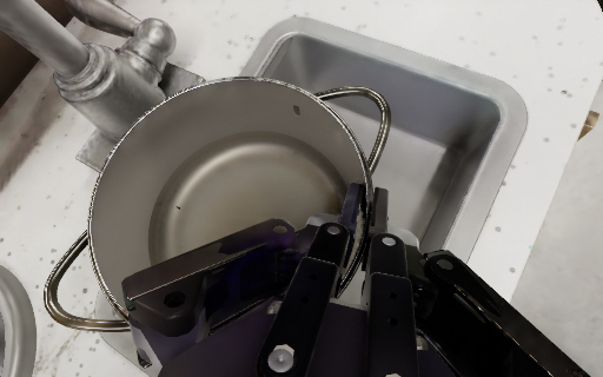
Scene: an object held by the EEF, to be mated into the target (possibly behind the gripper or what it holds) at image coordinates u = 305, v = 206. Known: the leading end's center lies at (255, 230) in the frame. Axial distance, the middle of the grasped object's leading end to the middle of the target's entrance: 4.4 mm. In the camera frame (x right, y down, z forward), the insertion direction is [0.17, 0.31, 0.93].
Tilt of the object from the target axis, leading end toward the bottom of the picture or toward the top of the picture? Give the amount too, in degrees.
down, 2.1 degrees
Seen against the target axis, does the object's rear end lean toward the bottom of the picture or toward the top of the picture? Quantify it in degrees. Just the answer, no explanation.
up, 2.1 degrees
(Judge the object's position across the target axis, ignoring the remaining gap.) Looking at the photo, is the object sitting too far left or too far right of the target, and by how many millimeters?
Too far left, 29.9 mm
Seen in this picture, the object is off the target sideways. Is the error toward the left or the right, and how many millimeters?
Toward the left, 29.9 mm
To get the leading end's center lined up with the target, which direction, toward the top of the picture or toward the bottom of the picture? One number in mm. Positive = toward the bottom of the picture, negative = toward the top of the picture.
-14.7
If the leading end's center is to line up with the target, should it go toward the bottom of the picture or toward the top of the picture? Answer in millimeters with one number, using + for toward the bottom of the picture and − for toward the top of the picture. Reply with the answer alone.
-14.7
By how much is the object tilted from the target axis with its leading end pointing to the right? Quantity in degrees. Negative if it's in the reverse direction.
-4.1
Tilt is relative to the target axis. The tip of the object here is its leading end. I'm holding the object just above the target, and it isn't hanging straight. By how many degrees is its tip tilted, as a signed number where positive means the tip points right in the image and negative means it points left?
-4.1°
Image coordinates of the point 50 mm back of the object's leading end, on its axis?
(233, 204)
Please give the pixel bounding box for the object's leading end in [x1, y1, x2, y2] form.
[171, 152, 342, 322]
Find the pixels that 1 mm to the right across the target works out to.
1.6
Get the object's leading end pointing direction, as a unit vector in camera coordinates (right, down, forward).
[0.10, 0.35, 0.93]
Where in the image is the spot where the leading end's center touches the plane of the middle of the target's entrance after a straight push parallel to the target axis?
(257, 232)
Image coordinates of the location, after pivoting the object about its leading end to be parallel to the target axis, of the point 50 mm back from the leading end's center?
(225, 208)
